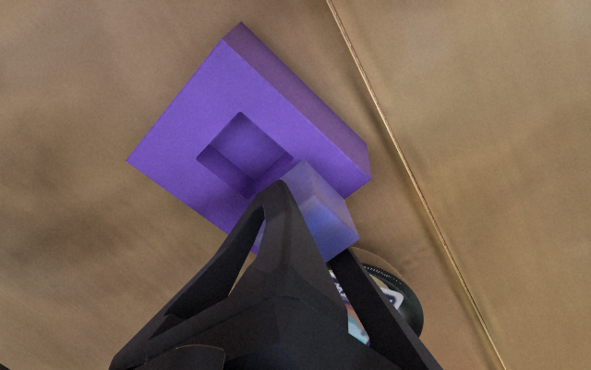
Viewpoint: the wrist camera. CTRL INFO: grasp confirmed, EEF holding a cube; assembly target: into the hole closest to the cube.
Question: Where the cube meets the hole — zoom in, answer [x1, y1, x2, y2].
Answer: [70, 10, 400, 340]
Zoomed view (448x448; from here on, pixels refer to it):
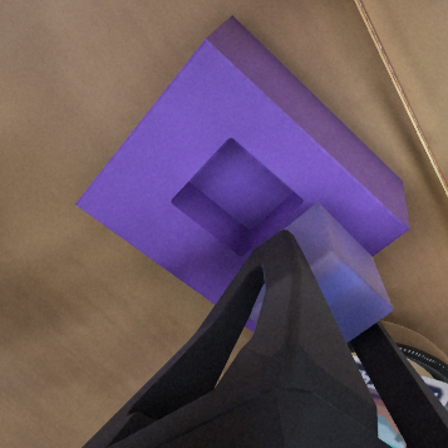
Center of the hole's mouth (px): x=236, y=201
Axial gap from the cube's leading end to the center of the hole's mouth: 5.4 mm
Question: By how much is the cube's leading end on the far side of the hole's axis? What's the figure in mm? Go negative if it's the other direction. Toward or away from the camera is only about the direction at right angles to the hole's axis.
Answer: 9.7
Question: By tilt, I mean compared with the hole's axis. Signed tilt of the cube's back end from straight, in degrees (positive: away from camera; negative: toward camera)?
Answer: -5°
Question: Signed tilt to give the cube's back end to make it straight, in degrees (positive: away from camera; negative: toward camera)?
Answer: +5°
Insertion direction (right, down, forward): [0.09, -0.55, 0.83]
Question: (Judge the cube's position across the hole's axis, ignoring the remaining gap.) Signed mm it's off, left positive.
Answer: -26.8 mm
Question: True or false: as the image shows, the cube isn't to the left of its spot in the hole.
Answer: True
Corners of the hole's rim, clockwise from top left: x=230, y=136, x=305, y=201, x=241, y=257, x=169, y=201
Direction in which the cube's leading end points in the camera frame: [-0.11, -0.52, 0.85]
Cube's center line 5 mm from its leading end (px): x=311, y=266
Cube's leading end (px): x=309, y=257
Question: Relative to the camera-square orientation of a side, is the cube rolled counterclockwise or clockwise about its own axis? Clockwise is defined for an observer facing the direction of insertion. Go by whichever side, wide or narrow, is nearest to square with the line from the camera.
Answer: Counterclockwise
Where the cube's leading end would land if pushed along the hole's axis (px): x=311, y=248
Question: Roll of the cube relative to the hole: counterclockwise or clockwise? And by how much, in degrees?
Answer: 6 degrees clockwise
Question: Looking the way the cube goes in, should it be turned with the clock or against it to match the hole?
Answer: Against it
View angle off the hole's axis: 32 degrees
